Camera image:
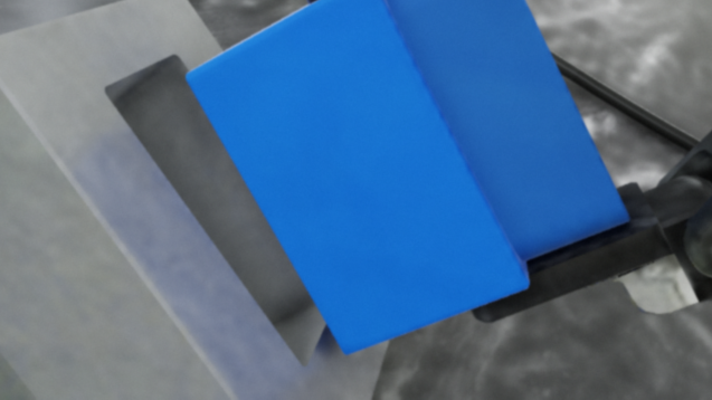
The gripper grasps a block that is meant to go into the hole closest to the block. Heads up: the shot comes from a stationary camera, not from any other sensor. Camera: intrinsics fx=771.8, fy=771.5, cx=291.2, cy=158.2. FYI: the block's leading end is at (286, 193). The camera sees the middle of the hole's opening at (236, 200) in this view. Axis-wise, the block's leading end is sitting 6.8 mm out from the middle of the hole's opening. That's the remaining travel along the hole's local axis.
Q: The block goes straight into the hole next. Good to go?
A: No. Swing the block's back end 6 deg toward the top of the picture and 4 deg toward the viewer, pivoting on its leading end. Shift the block 4 mm toward the top of the picture and 8 mm toward the viewer. Then guide it straight in.
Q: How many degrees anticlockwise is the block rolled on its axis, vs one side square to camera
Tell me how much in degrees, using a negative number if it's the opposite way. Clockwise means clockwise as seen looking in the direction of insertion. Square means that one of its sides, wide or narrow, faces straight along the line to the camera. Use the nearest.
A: 13
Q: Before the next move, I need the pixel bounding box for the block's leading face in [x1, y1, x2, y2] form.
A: [182, 46, 366, 358]
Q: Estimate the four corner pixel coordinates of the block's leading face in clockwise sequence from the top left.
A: (182, 75), (232, 46), (366, 285), (346, 358)
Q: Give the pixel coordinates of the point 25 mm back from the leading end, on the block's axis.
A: (393, 143)
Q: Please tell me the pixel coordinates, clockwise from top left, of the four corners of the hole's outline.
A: (101, 88), (176, 52), (342, 288), (305, 369)
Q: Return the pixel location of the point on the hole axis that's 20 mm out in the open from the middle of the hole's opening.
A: (313, 152)
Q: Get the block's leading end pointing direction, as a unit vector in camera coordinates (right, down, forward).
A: [-0.85, 0.41, 0.34]
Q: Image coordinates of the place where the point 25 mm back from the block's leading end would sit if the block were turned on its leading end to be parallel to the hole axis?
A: (385, 133)
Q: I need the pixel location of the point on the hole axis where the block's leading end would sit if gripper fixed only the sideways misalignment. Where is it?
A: (261, 184)
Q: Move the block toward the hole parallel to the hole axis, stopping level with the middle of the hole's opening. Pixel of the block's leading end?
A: (261, 208)
